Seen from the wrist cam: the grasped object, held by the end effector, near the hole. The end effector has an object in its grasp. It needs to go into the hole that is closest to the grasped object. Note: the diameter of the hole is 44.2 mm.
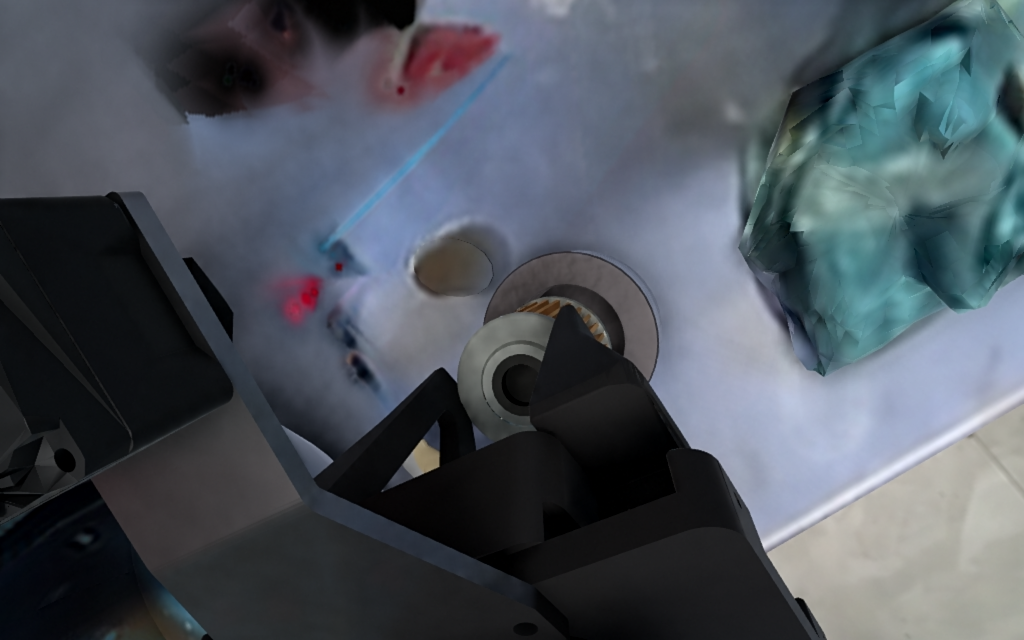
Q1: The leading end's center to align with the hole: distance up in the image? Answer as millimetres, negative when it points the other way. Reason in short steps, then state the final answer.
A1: Leading end at [554, 352], hole at [566, 341]
Gap along the axis ≈ 6.0 mm
Pushed straight in, it lands at [557, 350]
Its miss has a component of 9.0 px down in the image
Scale that way ≈ 2.56 px/mm
Offset = 9.0 / 2.56 = 3.5 mm
=> 3.5
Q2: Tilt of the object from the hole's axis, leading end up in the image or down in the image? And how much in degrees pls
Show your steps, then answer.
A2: Leading end at [554, 352]
30 mm back along its center line: [536, 370]
If it were straight, that would be at [535, 368]
The difference has a component of 2.1 px down in the image
At about 2.98 px/mm, that's 2.1 / 2.98 = 0.7 mm
Its rear end leans asin(0.7 / 30) = 1° that way, so its leading end points up in the image
=> 1° up
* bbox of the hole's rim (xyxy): [511, 284, 624, 397]
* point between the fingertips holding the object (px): [511, 352]
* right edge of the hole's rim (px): [625, 344]
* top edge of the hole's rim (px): [567, 283]
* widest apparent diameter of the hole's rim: 116 px
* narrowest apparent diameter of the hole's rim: 111 px
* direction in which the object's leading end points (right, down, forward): [0.26, -0.14, 0.95]
